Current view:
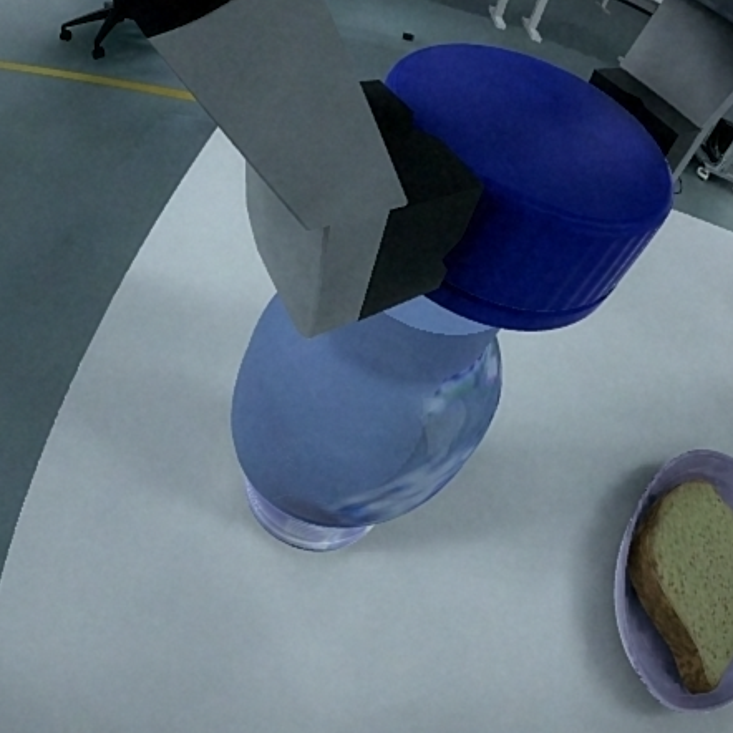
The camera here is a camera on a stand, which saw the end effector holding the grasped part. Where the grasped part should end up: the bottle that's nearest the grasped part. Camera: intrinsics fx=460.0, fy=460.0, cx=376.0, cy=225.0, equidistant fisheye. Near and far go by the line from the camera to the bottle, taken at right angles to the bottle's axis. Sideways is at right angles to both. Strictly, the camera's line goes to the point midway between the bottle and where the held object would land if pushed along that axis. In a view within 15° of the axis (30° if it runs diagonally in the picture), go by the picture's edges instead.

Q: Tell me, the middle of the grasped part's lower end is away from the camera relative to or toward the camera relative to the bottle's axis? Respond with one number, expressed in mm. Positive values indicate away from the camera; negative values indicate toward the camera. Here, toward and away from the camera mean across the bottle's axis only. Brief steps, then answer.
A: Lower end at (494, 213), bottle at (434, 253)
Gap along the axis ≈ 16.2 mm
Pushed straight on, it lands at (456, 281)
Its miss has a component of 14.5 px toward the camera
Scale that way ≈ 4.08 px/mm
Offset = 14.5 / 4.08 = 3.6 mm
So: -3.6
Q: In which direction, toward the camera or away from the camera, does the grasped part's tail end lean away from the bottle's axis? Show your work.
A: If it were straight, the grasped part would be seen about 54° from end-on
It's seen about 51° from end-on
Its tail end leans 54 - 51 = 3° toward the camera, so its lower end points away from the camera
So: Toward
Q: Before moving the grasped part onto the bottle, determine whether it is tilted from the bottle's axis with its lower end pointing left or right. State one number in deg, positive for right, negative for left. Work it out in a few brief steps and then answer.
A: Lower end at (494, 213)
10 mm back along its center line: (520, 160)
If it were straight, that would be at (523, 160)
The difference has a component of 2.9 px left
At about 7.47 px/mm, that's 2.9 / 7.47 = 0.4 mm
Its tail end leans asin(0.4 / 10) = 2° that way, so its lower end points right
So: 2
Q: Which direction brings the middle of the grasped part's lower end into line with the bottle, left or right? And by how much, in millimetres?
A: Left, 5.8 mm
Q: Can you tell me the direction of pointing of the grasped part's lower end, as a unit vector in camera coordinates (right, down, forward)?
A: [-0.17, 0.68, 0.71]
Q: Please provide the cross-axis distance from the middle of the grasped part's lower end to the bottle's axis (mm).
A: 6.8 mm
